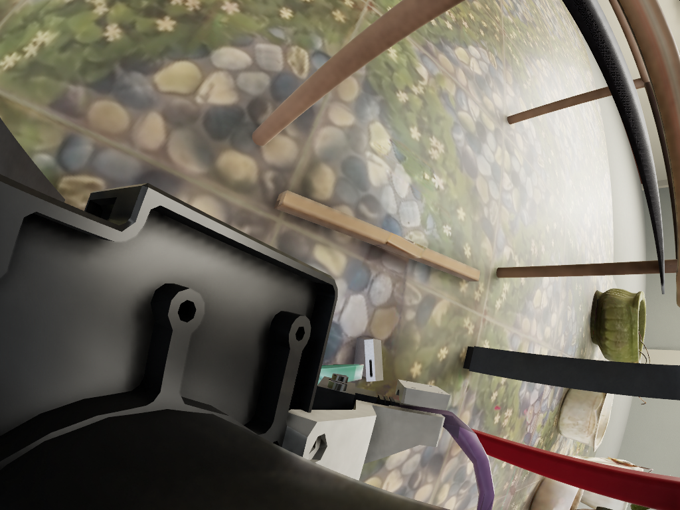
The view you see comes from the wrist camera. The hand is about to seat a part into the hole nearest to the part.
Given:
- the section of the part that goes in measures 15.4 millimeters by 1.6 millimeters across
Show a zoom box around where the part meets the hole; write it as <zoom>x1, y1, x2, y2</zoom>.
<zoom>320, 330, 420, 430</zoom>
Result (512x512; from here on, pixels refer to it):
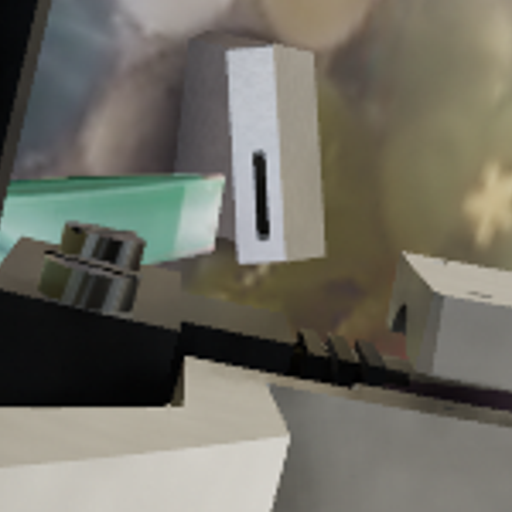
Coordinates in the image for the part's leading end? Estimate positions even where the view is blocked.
(215,213)
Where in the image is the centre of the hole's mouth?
(261,195)
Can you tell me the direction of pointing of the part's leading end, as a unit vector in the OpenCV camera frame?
[0.45, 0.27, 0.85]
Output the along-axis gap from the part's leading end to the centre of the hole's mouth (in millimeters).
30.1 mm
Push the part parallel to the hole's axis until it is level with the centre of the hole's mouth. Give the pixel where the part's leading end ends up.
(264,210)
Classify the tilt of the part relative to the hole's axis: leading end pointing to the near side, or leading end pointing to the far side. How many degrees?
near side, 4 degrees
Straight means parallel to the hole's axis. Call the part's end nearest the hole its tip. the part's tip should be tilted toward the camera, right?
no
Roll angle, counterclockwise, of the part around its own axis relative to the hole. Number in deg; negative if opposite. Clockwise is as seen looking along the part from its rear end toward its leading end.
-14
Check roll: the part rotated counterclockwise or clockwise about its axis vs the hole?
clockwise
